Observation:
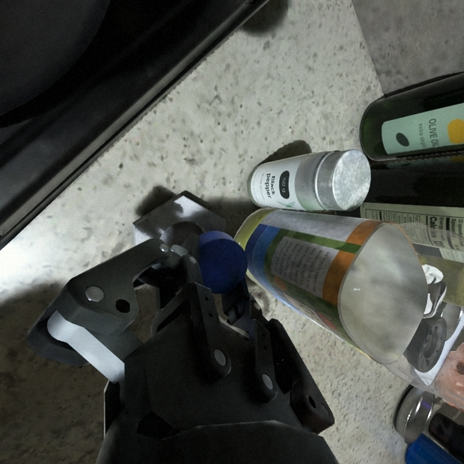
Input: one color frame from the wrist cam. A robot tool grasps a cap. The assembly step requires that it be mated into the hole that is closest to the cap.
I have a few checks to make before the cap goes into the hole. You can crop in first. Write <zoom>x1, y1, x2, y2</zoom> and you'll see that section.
<zoom>90, 140, 260, 310</zoom>
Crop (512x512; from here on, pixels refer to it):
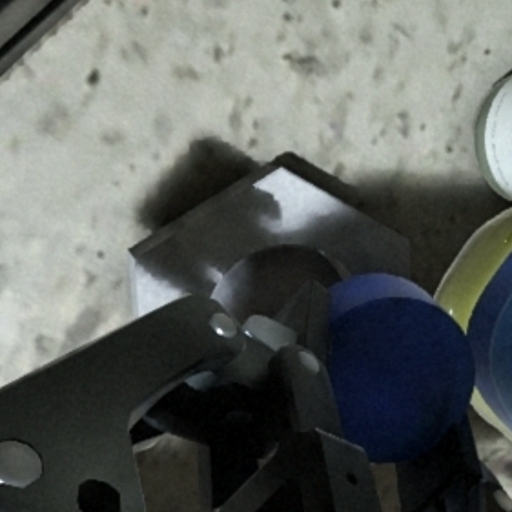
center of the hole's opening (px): (288, 326)
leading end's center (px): (371, 348)
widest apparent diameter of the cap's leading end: 157 px
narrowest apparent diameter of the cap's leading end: 143 px
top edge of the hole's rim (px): (285, 244)
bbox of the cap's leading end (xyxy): [293, 272, 445, 420]
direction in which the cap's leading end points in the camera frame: [-0.27, -0.24, 0.93]
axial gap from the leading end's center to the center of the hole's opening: 19 mm
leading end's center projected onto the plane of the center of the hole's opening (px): (346, 332)
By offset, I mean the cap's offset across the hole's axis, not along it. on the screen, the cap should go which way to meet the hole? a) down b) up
b
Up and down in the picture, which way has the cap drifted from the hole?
Down
